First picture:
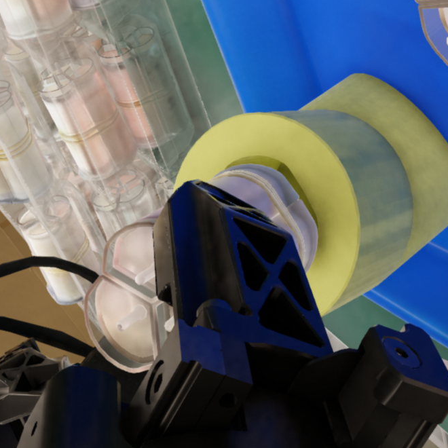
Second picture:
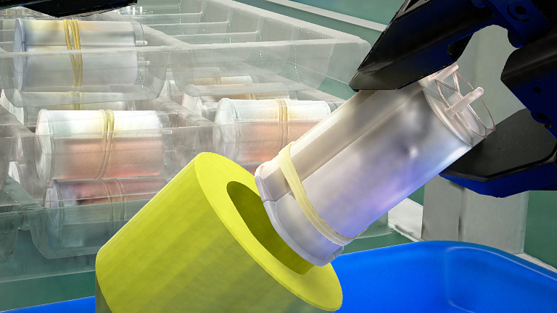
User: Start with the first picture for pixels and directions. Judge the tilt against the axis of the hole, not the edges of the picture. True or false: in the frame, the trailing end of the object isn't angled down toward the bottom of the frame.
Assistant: False

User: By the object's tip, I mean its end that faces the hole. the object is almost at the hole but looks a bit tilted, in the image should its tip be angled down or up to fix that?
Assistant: its tip should be angled down.

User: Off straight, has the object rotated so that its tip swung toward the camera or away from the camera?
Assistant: Away from the camera

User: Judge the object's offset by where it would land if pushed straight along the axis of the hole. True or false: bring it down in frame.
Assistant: False

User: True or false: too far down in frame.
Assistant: True

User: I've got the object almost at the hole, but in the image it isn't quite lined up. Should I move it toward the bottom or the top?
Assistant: top

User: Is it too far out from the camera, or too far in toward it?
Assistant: Too far in toward the camera, 3.5 mm.

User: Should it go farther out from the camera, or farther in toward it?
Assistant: Farther out from the camera, 3.5 mm.

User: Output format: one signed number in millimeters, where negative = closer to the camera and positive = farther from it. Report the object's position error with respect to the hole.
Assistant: -3.5
